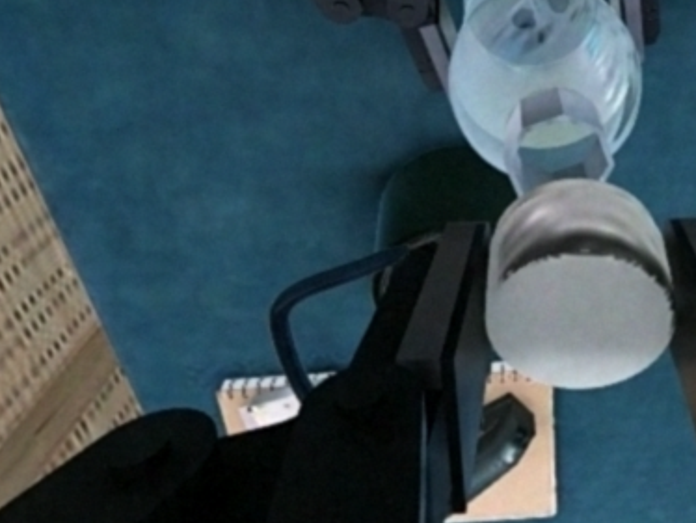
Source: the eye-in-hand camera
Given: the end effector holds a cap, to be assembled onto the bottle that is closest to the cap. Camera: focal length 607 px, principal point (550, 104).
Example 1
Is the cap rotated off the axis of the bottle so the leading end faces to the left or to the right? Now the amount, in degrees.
Right, 4 degrees
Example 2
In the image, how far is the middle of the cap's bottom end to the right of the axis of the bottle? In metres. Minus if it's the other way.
+0.0003
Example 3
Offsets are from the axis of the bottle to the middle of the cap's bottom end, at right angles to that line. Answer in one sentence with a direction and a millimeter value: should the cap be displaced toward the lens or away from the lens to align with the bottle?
It should be displaced 1.6 mm away from the lens.
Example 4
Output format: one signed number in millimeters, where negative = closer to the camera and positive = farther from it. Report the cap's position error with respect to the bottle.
-1.6
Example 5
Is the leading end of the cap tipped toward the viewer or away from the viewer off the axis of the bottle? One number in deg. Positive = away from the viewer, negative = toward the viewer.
-1
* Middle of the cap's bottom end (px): (575, 246)
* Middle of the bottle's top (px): (559, 164)
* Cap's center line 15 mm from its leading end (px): (580, 307)
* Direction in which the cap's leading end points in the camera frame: [-0.02, -0.45, 0.89]
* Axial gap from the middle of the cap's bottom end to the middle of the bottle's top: 0.0315 m
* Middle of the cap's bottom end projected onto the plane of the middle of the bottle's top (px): (560, 158)
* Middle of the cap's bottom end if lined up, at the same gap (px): (574, 253)
